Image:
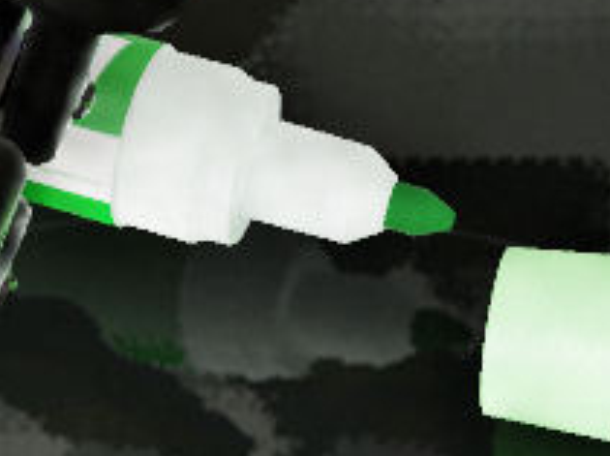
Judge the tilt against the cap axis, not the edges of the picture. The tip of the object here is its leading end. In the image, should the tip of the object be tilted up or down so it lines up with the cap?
up

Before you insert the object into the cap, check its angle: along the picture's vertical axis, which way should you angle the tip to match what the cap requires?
Up

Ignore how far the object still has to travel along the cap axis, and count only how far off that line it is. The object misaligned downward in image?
No

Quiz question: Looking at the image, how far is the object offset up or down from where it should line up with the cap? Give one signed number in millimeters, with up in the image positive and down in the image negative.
+9.3 mm

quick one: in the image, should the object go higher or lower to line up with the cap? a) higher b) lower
b

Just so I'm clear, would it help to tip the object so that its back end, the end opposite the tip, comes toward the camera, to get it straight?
No

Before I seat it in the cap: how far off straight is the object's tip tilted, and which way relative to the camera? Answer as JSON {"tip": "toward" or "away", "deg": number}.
{"tip": "away", "deg": 6.0}
